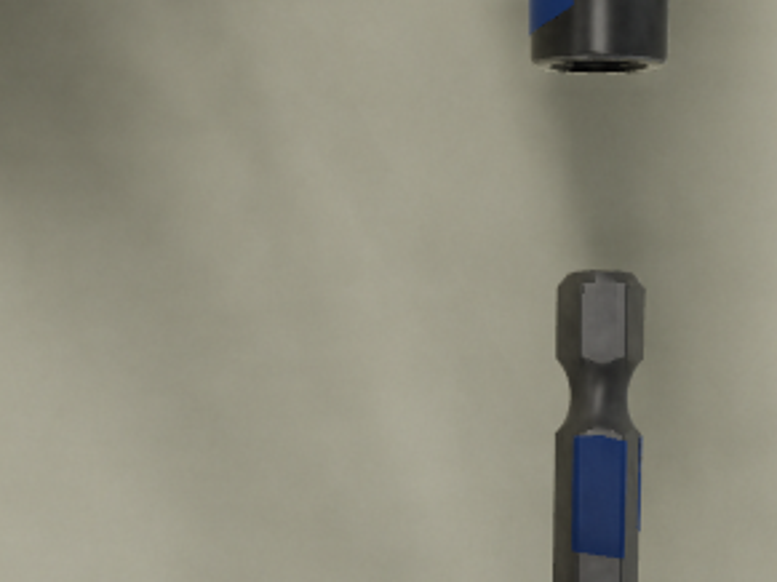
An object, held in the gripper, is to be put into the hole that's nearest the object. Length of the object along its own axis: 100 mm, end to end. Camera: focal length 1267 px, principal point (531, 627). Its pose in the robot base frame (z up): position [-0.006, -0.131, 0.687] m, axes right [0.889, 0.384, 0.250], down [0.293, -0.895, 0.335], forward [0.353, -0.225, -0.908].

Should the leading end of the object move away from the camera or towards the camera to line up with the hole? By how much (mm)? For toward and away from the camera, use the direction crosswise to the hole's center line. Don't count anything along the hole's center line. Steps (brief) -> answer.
Leading end at (601, 273), hole at (598, 67)
Gap along the axis ≈ 14.9 mm
Pushed straight in, it lands at (604, 71)
Its miss has a component of 4.2 px away from the camera
Scale that way ≈ 1.53 px/mm
Offset = 4.2 / 1.53 = 2.7 mm
=> Towards, 2.7 mm
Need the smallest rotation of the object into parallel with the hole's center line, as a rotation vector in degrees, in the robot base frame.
[7, 3, 3]
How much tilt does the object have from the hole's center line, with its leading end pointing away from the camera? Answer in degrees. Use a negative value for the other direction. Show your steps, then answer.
If it were straight, the object would be seen about 92° from end-on
It's seen about 84° from end-on
Its tail end leans 92 - 84 = 8° towards the camera, so its leading end points away from the camera
=> 8
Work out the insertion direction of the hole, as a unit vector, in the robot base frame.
[-0.39, 0.92, -0.04]
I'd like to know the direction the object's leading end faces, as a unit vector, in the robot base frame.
[-0.34, 0.92, -0.18]
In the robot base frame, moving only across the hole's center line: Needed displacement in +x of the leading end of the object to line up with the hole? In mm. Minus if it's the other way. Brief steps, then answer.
Move right ≈ -0.4 mm, along [0.87, 0.38, 0.30]
Move away from the camera ≈ -2.8 mm, along [0.29, 0.08, -0.95]
x: -0.4 × 0.87 + -2.8 × 0.29 = -1.2 mm
=> -1.2
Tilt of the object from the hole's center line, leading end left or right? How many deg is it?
0 degrees
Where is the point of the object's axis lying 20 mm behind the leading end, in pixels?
(596, 523)
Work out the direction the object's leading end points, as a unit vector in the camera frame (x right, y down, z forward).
[0.01, -0.99, -0.16]
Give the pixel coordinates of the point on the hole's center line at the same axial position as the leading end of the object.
(595, 274)
